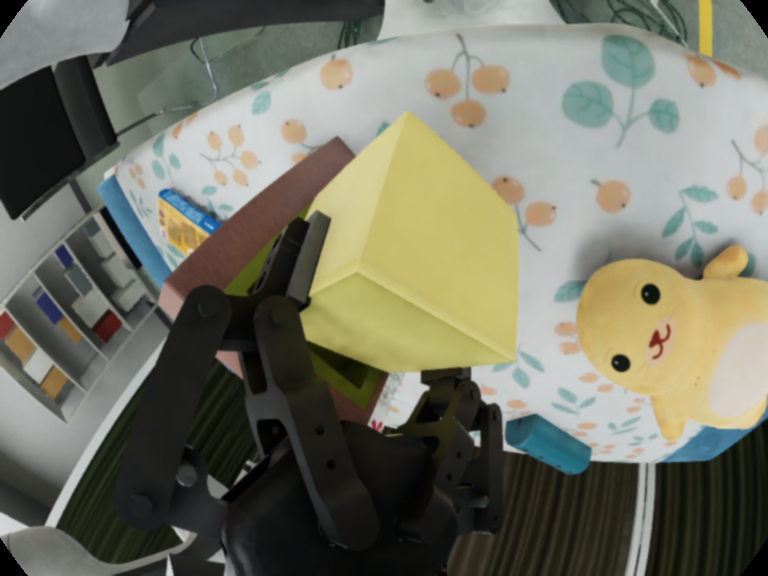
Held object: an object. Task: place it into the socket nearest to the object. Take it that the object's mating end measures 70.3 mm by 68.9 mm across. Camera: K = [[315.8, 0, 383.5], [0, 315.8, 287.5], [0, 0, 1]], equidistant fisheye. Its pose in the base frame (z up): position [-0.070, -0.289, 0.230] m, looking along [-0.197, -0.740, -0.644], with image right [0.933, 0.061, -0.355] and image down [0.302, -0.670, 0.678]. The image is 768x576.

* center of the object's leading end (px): (350, 284)
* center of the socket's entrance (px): (340, 291)
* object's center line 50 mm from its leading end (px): (422, 251)
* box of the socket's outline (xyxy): [245, 204, 405, 390]
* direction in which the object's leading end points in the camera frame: [-0.62, 0.24, 0.75]
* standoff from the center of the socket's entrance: 14.2 mm
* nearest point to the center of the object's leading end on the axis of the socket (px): (356, 284)
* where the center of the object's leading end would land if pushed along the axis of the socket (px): (334, 292)
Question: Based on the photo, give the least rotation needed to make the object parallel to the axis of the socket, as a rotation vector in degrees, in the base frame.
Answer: [-4, 4, -2]
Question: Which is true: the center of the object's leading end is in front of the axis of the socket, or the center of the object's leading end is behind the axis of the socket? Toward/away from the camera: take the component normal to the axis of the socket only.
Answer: in front
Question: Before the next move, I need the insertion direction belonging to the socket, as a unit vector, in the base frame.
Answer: [-0.68, -0.73, 0.00]
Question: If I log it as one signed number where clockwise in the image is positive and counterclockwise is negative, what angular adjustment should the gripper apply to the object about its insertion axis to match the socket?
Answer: 17°
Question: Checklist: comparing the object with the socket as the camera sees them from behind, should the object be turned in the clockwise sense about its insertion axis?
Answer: Yes
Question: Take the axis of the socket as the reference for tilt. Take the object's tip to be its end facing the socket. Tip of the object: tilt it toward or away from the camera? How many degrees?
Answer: Toward, 6°
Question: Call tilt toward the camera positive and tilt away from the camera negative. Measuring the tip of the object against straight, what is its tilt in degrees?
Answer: -6°
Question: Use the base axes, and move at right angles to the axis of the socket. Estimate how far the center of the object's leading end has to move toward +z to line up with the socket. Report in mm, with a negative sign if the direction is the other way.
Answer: -3.1
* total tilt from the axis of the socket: 6 degrees
